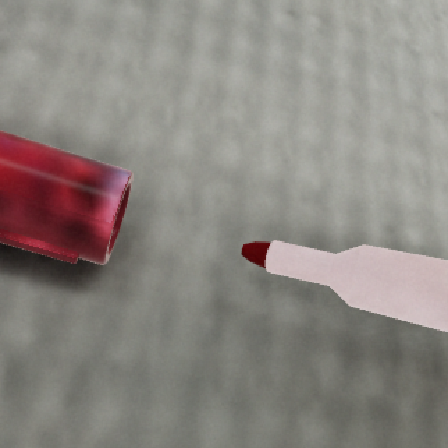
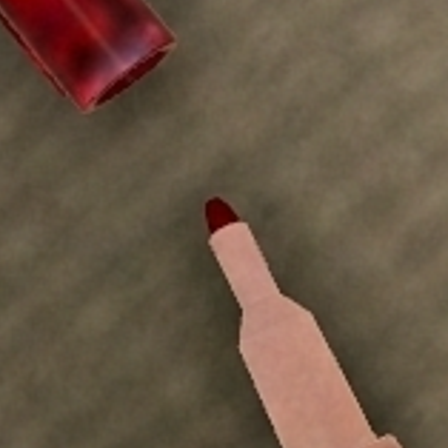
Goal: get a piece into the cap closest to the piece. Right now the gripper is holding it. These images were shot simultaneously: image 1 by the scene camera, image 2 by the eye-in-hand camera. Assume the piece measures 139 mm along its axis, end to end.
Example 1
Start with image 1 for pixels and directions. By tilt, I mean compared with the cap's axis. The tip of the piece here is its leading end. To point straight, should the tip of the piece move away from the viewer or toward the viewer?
toward
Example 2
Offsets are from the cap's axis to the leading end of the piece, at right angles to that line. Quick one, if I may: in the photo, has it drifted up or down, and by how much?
Up, 1 mm
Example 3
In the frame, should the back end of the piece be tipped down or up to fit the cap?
down
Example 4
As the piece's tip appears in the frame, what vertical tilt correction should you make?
Tip tilted up
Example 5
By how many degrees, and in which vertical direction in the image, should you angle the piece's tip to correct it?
4° up
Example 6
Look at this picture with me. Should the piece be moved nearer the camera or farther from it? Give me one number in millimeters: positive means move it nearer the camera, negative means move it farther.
-4 mm
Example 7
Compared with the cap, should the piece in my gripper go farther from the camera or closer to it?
It should go farther from the camera.
